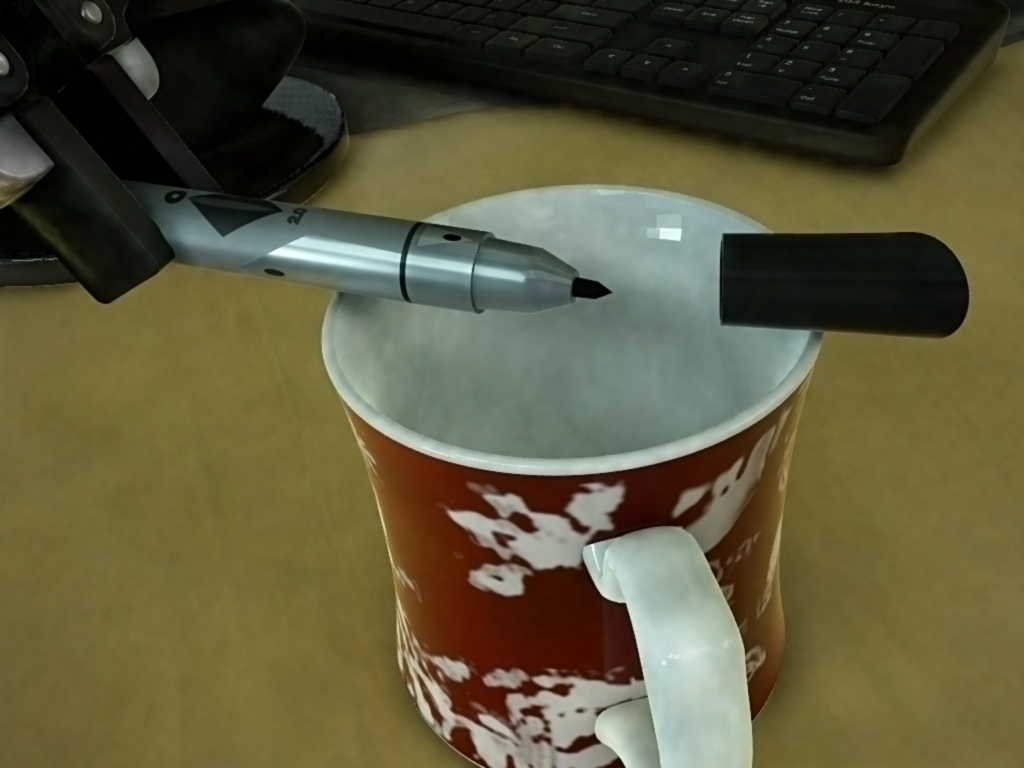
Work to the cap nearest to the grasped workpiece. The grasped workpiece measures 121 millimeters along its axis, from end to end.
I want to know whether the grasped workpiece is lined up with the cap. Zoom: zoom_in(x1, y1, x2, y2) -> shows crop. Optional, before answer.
zoom_in(410, 110, 800, 500)
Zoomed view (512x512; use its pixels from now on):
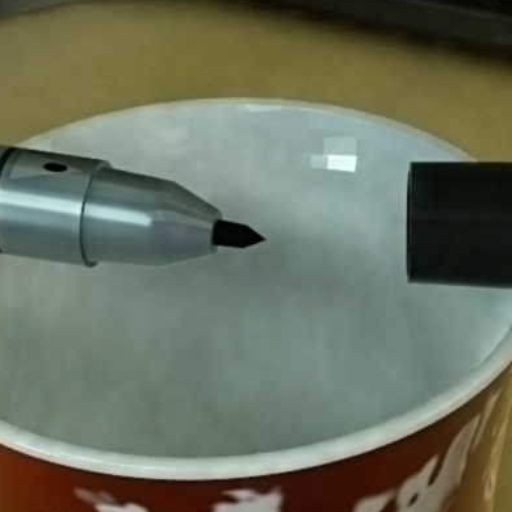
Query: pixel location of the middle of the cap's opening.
[408, 223]
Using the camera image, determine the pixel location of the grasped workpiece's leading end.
[266, 239]
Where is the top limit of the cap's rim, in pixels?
[410, 169]
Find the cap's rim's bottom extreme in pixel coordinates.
[407, 277]
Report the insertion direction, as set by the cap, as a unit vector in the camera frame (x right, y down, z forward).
[0.98, 0.02, -0.18]
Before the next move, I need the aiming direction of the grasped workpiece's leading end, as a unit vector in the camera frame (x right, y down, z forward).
[0.95, 0.17, -0.27]
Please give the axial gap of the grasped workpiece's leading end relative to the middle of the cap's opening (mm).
18.7
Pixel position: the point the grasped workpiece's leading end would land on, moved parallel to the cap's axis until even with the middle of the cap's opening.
[408, 240]
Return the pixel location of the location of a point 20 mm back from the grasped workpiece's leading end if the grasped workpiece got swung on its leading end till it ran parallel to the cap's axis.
[120, 239]
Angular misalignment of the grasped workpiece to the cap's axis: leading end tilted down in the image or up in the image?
Down
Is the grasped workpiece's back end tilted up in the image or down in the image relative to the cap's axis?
Up
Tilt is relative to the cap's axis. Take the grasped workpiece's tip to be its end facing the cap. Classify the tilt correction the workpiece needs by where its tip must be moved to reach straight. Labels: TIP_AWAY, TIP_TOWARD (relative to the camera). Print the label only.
TIP_AWAY
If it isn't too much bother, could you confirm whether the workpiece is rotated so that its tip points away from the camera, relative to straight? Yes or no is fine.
No
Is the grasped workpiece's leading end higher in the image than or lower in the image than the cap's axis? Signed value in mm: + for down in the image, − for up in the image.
2.2
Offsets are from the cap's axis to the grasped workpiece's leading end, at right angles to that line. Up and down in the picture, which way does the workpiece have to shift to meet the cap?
Up
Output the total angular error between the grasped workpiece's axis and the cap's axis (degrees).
10
